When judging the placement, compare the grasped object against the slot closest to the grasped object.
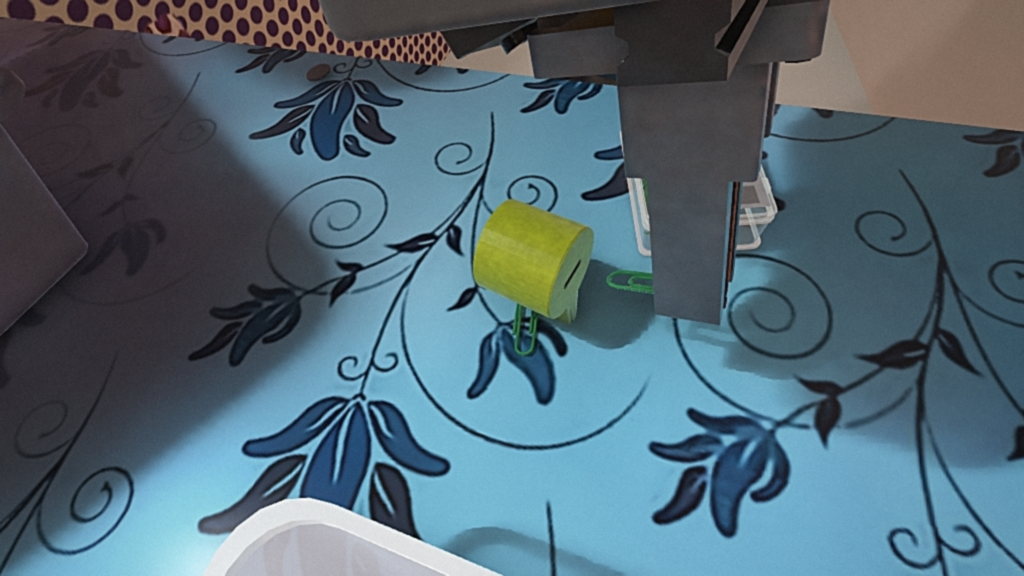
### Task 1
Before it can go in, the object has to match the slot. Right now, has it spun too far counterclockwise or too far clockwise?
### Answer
clockwise
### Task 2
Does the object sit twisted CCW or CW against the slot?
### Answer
It sits twisted 17° CW.
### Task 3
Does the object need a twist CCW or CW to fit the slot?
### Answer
It needs a 17° twist CCW.
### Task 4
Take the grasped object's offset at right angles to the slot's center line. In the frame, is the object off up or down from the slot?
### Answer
up
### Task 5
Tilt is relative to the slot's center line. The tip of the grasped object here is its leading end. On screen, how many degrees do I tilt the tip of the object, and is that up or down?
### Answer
13°, up
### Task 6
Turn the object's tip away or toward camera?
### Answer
toward
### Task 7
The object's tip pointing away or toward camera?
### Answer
away
